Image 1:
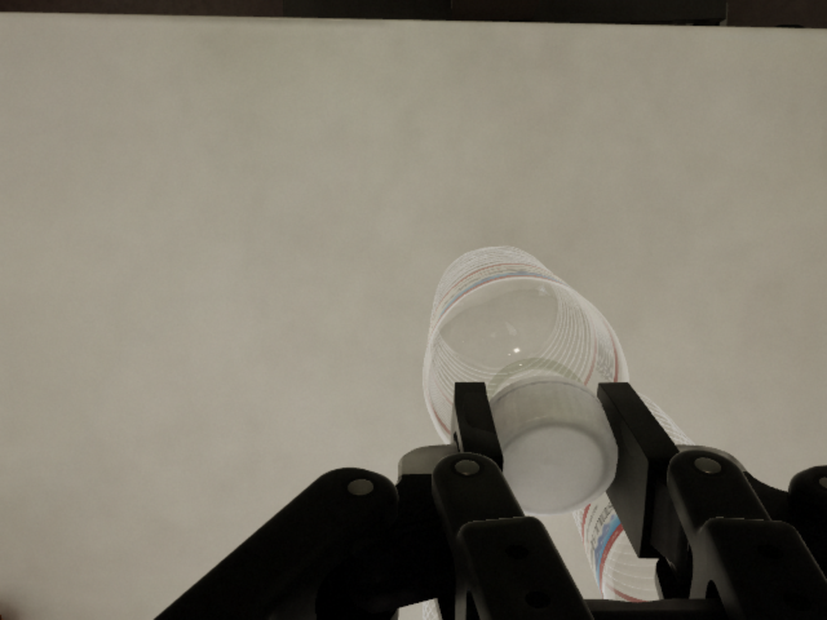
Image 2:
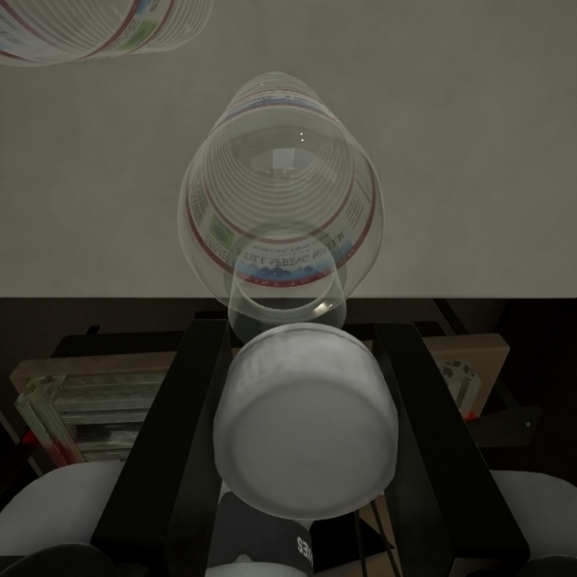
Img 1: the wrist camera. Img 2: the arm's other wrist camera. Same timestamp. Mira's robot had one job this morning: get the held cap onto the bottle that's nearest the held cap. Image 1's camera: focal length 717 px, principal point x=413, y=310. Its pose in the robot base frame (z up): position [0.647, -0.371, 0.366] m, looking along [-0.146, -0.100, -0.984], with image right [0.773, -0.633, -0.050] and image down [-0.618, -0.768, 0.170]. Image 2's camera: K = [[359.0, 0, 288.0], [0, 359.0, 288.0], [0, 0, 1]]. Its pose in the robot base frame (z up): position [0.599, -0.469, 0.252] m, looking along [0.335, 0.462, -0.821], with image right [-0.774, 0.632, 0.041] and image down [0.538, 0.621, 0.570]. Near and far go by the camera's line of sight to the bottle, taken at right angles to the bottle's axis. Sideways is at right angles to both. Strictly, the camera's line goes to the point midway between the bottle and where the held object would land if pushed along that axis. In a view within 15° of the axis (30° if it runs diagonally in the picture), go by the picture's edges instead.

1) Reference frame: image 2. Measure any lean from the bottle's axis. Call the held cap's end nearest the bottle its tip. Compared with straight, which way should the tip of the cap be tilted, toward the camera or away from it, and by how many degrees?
Toward the camera, 17°

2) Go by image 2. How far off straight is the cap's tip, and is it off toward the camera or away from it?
17°, away from the camera

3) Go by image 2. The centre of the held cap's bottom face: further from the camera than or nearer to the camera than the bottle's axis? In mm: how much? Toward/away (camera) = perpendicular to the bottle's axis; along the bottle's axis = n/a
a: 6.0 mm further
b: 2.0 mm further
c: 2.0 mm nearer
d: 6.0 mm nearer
a

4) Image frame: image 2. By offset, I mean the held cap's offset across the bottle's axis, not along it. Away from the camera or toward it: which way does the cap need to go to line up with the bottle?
toward

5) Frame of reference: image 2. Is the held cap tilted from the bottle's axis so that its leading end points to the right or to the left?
Right

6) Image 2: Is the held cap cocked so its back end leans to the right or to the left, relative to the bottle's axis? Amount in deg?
2° left

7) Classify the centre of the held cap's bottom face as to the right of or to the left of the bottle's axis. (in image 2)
Right

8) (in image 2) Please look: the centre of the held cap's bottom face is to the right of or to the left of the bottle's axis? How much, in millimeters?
1.9 mm right
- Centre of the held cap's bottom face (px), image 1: x=541, y=427
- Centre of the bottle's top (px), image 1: x=535, y=412
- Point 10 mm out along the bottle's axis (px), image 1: x=540, y=425
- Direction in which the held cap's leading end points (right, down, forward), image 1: [-0.01, -0.44, 0.90]
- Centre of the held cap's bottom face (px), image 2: x=303, y=393
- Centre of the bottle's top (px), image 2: x=285, y=278
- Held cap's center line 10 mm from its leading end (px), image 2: x=305, y=430
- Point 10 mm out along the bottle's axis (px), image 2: x=287, y=304
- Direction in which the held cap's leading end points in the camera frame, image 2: [0.02, -0.31, 0.95]
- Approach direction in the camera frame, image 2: [-0.04, -0.57, 0.82]
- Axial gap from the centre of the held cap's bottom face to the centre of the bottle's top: 29.0 mm
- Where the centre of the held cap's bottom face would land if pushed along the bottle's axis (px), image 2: x=295, y=298
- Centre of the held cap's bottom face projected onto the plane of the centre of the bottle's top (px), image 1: x=527, y=391
